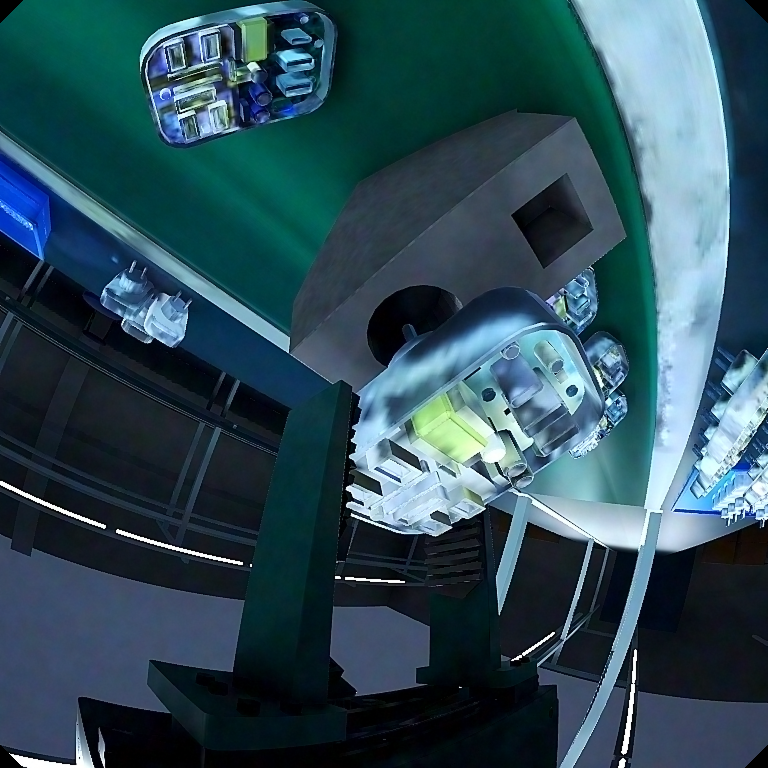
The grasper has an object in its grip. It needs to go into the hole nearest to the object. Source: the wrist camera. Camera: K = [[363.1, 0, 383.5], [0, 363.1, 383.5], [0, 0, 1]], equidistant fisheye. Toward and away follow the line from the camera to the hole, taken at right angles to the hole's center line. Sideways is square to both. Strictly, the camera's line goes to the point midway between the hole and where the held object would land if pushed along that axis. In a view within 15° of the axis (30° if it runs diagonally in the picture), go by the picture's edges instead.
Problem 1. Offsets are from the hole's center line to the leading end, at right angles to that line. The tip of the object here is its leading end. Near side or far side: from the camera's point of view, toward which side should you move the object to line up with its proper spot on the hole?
Near side

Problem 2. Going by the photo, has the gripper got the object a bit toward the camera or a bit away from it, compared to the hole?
A bit away from the camera, 4.3 mm.
